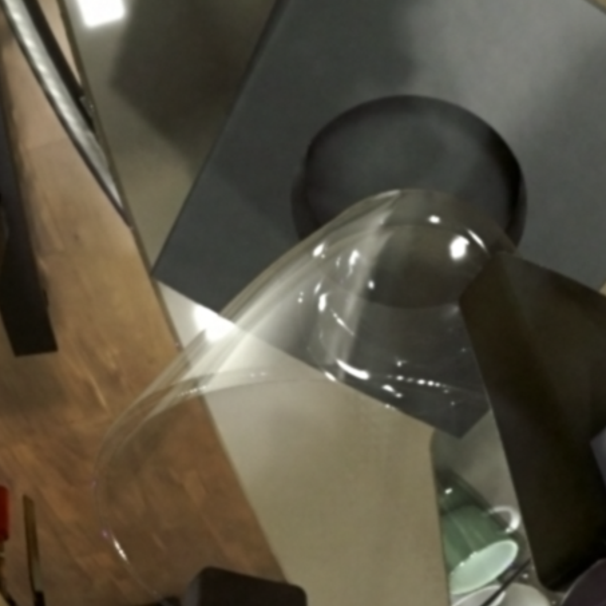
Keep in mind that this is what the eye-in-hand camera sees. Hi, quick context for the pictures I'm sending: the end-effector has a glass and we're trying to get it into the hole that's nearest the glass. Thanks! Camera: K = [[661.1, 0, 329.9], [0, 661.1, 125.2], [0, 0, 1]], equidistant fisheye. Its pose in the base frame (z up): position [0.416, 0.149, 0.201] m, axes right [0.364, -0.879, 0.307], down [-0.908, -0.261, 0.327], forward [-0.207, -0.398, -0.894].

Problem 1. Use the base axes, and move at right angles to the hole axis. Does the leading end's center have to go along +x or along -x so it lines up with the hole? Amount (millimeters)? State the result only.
+x, 9.8 mm
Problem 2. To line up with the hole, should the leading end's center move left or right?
left
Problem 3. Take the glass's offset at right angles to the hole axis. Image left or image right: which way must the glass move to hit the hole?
Image left
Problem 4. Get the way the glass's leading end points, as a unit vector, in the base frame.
[0.18, -0.44, -0.88]
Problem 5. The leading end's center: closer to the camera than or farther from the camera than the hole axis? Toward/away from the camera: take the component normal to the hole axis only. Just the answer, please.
farther
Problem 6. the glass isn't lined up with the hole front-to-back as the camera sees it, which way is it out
back, away from the camera
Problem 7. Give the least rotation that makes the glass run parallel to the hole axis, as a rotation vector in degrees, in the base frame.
[1, 1, 0]
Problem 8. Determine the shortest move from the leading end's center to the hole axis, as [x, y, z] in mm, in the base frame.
[9.8, 6.6, -1.4]
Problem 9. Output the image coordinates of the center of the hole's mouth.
[407, 210]
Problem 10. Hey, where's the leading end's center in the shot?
[414, 279]
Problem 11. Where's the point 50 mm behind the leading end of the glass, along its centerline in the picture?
[388, 446]
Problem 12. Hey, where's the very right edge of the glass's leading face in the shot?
[517, 290]
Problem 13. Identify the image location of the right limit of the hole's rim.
[526, 222]
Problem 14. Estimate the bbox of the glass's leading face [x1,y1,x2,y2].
[314, 186, 516, 357]
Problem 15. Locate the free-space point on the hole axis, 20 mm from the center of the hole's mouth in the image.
[401, 254]
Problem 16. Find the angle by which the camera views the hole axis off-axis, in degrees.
27°
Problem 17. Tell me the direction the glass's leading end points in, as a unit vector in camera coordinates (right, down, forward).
[0.19, -0.33, 0.92]
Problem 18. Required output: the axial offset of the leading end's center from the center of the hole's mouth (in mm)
10.5 mm
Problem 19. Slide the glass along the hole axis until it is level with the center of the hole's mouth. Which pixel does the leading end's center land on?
[417, 255]
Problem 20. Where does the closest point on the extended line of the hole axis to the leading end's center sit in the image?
[404, 232]
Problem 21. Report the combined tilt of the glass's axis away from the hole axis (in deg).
1°
